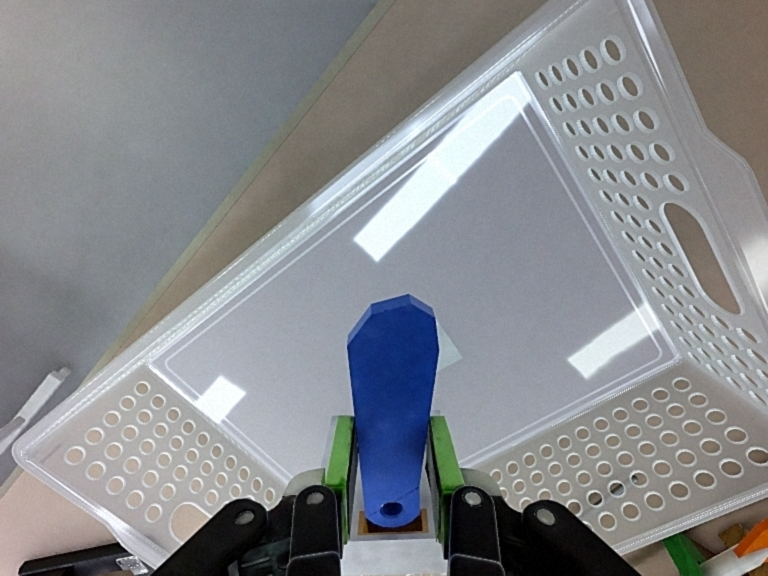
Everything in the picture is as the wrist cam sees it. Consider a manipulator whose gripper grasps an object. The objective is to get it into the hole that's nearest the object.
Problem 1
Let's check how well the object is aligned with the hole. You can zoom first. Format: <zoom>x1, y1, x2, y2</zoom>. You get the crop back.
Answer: <zoom>310, 360, 510, 560</zoom>
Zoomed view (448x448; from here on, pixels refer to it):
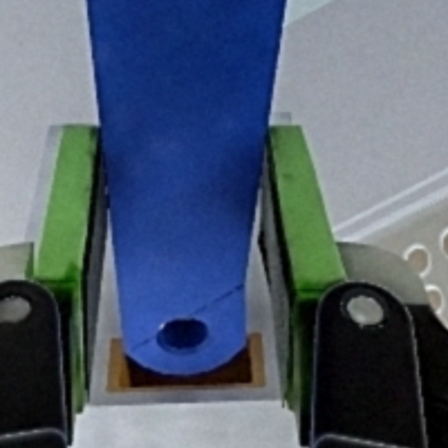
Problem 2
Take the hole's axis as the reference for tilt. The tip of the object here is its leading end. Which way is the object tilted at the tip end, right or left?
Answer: Left
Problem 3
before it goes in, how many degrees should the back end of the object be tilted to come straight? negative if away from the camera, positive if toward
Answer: -3°
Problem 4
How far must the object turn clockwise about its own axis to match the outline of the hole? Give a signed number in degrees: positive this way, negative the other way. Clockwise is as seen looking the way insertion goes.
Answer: 3
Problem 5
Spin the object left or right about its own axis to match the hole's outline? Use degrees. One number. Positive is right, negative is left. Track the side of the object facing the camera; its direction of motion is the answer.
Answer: -3
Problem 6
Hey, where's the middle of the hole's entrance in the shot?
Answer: [185, 361]
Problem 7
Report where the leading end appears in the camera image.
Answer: [183, 357]
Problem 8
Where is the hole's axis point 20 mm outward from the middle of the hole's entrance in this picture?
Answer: [177, 291]
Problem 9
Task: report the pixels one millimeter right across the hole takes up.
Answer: 4.9
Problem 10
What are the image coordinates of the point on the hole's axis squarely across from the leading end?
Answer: [185, 356]
